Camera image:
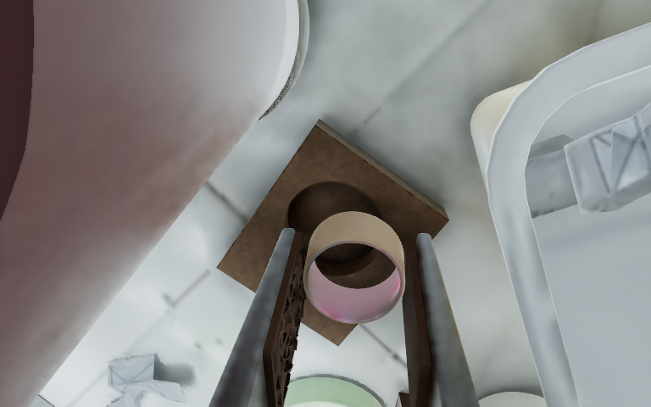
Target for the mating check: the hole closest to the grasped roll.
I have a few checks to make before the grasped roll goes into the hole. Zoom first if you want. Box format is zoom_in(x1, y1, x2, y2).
zoom_in(240, 120, 480, 360)
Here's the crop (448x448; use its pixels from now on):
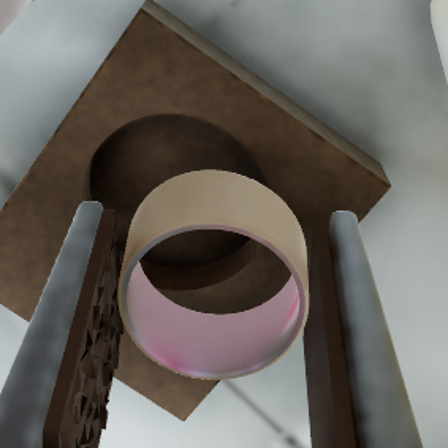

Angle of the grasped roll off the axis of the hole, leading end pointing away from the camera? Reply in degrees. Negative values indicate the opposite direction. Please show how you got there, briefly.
Leading end at x=217, y=248
10 mm back along its center line: x=215, y=280
If it were straight, that would be at x=215, y=274
The difference has a component of 6.3 px farther from the camera
At about 5.36 px/mm, that's 6.3 / 5.36 = 1.2 mm
Its back end leans asin(1.2 / 10) = 7° that way, so its leading end points closer to the camera
=> -7

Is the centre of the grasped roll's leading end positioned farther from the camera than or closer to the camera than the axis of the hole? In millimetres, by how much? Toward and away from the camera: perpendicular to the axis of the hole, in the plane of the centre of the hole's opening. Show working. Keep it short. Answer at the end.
Leading end at x=217, y=248, hole at x=175, y=204
Gap along the axis ≈ 14.1 mm
Pushed straight in, it lands at x=218, y=216
Its miss has a component of 6.6 px farther from the camera
Scale that way ≈ 4.76 px/mm
Offset = 6.6 / 4.76 = 1.4 mm
=> 1.4 mm farther

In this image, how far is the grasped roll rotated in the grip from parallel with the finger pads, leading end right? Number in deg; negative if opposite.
0

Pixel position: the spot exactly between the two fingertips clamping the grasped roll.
x=214, y=273

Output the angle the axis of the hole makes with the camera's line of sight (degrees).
23

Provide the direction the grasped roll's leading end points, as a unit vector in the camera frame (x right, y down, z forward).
[0.09, -0.44, 0.89]

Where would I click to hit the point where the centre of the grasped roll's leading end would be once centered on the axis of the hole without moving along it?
x=170, y=235
